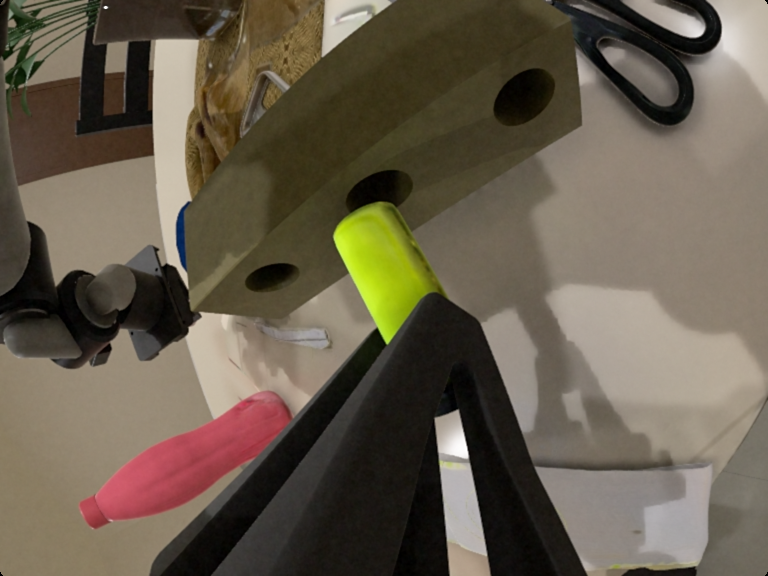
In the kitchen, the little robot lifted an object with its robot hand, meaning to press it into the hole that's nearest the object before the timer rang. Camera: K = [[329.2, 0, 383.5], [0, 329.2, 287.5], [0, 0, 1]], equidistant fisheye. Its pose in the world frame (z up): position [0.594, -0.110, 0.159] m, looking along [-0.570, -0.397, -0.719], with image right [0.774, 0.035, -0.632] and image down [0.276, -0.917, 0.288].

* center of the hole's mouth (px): (380, 195)
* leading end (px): (363, 220)
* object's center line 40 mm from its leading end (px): (443, 368)
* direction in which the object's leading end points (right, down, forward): [-0.46, -0.87, 0.19]
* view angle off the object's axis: 67°
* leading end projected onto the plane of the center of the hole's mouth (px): (355, 200)
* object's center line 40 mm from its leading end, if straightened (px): (426, 377)
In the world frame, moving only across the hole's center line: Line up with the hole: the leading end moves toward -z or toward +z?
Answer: -z
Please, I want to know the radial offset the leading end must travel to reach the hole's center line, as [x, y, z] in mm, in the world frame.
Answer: [3.5, 1.4, -5.6]
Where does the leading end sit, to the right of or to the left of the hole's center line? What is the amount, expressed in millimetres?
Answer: left, 6.5 mm
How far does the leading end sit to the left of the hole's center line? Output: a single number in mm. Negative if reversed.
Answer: 6.5
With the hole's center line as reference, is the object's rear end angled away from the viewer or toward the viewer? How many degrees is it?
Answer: away, 10°
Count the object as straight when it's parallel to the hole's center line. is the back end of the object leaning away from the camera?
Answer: yes
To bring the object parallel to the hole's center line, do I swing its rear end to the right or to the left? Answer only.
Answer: left
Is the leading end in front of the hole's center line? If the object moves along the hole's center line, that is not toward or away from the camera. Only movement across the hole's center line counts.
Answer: yes
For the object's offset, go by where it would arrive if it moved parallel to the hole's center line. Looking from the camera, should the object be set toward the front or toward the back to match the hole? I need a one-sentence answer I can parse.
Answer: It should be set toward the back.
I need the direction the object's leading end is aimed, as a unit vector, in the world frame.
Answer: [-0.71, 0.70, -0.09]
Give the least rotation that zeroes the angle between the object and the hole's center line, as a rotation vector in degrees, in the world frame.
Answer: [-8, -8, 2]
